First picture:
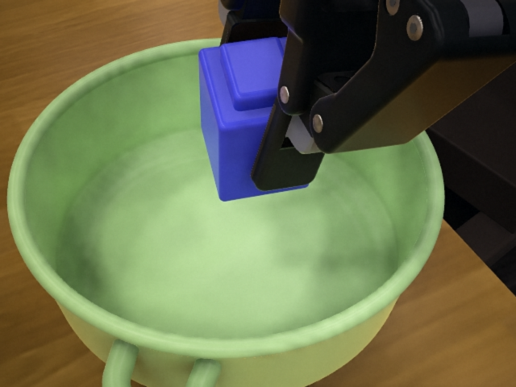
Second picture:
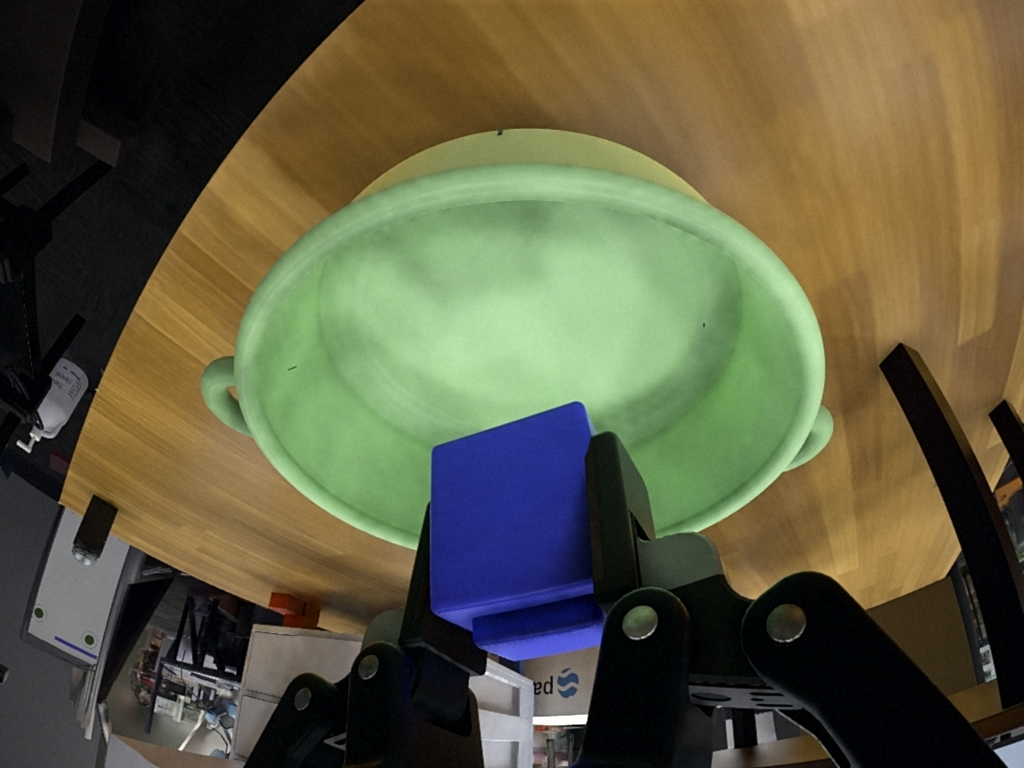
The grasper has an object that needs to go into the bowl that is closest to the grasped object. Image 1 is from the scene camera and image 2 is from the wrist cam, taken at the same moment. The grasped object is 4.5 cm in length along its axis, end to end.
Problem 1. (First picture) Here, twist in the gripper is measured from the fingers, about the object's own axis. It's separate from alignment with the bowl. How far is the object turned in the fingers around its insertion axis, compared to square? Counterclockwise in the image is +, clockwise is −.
-8.7°
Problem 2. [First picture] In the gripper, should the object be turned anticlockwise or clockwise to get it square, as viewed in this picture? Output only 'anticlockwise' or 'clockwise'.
anticlockwise
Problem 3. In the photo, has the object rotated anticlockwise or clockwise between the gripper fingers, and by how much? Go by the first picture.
It has rotated 8.7° clockwise between the fingers.
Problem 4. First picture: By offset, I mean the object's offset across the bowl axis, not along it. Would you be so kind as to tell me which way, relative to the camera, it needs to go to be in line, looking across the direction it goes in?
Away from the camera
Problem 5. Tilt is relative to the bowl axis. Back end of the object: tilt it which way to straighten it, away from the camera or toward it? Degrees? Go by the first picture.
Away from the camera, 6.7°
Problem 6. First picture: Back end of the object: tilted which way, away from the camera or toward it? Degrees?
Toward the camera, 6.7°
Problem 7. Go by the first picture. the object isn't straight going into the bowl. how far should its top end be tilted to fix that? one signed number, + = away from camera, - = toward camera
+6.7°
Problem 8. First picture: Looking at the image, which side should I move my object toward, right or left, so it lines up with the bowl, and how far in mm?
Left, 9.4 mm
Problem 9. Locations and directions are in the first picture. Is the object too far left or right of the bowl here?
right
